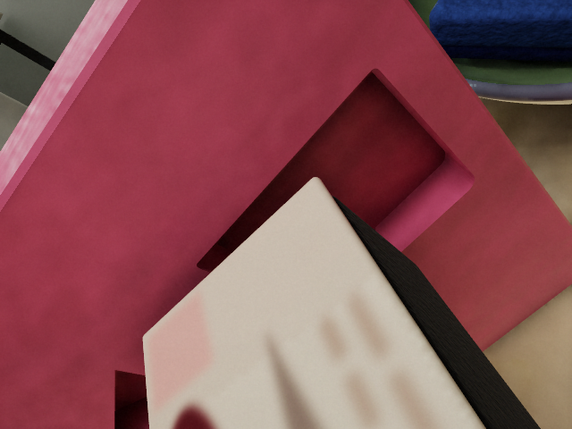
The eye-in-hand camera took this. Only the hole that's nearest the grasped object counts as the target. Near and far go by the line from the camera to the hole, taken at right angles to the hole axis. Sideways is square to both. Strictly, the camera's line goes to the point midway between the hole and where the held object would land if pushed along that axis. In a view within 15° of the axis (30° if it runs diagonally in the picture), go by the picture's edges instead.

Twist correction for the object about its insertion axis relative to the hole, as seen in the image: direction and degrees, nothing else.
counterclockwise 4°

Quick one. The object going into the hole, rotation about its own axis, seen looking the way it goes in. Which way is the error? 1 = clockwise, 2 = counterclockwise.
1

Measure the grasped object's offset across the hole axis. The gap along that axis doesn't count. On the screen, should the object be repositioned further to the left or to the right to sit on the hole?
It should be repositioned further to the right.

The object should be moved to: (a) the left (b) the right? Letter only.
b

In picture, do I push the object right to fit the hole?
Yes

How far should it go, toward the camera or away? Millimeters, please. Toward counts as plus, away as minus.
+3.5 mm
